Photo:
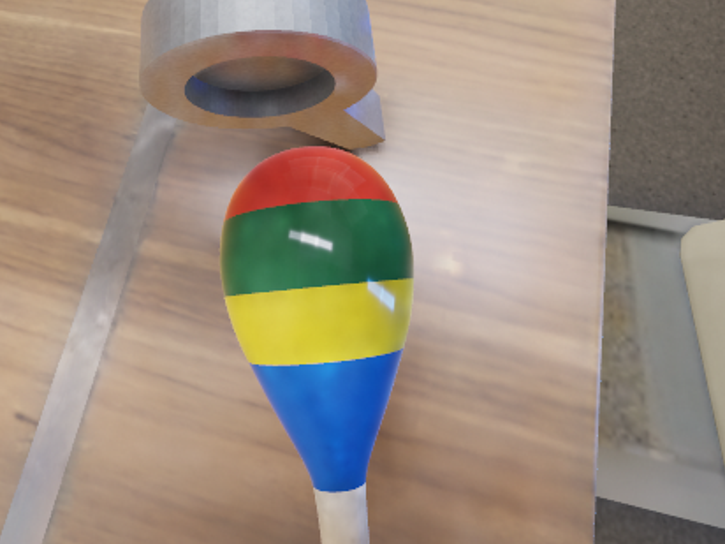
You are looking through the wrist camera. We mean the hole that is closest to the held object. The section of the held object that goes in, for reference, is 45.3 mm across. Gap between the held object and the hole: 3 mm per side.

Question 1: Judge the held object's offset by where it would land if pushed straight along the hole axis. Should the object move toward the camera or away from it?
away
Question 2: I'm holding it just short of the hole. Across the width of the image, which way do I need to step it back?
To the left.
